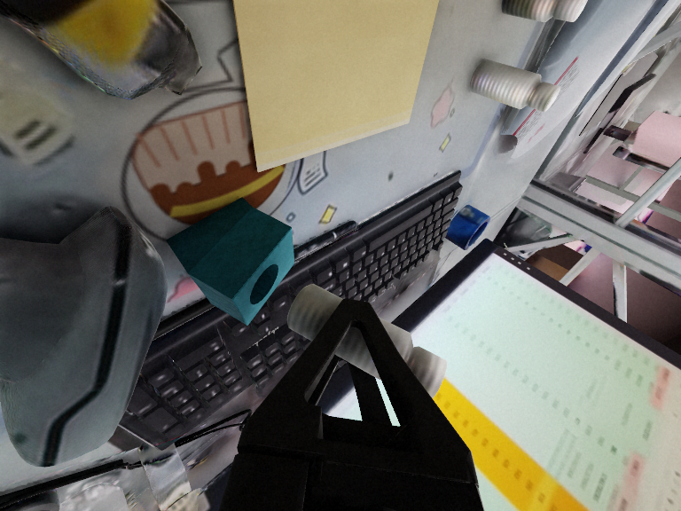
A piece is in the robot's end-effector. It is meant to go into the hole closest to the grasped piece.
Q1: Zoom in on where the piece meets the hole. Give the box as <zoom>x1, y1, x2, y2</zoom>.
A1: <zoom>170, 130, 460, 420</zoom>
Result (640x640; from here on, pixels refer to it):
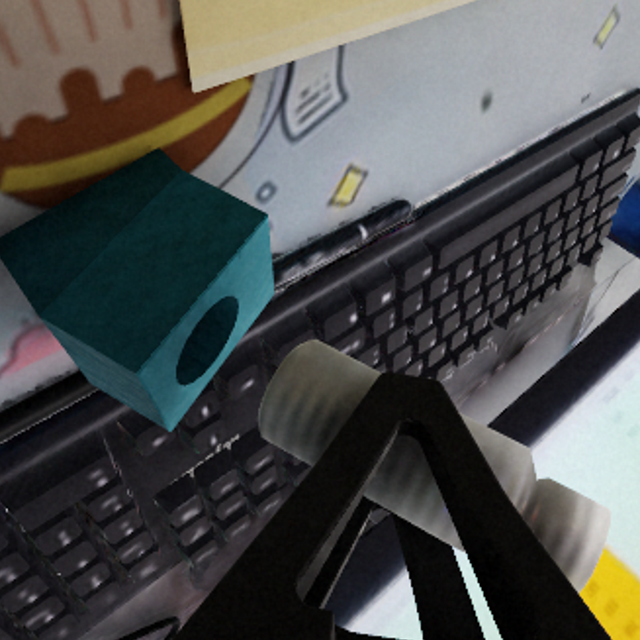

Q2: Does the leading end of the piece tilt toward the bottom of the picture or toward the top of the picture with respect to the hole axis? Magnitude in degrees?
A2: 1 deg down

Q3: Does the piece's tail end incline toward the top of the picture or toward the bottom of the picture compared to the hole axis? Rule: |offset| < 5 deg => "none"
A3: none

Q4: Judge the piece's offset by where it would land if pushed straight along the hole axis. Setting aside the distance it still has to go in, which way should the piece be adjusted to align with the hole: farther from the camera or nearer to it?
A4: Farther

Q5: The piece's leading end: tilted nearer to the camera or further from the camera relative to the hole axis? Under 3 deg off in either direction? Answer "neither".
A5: further

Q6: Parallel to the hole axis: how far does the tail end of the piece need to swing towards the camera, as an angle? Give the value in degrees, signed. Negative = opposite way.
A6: -5

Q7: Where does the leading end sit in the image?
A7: [284, 385]

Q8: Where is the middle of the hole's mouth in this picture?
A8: [208, 340]

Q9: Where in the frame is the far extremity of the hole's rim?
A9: [223, 348]

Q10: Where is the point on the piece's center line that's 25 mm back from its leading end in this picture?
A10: [373, 432]

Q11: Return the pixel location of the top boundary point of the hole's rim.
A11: [235, 297]

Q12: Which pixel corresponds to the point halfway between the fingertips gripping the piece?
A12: [399, 414]

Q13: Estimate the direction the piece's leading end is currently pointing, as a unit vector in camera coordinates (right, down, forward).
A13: [-0.88, -0.41, 0.25]

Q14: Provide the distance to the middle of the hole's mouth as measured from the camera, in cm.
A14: 17.9 cm

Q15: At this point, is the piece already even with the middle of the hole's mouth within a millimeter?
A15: no

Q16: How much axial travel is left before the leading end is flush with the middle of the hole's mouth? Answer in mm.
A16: 27.5 mm

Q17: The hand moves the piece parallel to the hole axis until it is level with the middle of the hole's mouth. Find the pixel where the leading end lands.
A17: [193, 333]

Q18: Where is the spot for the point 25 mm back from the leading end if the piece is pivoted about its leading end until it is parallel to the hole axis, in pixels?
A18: [373, 435]

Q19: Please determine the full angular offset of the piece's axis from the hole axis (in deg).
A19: 5
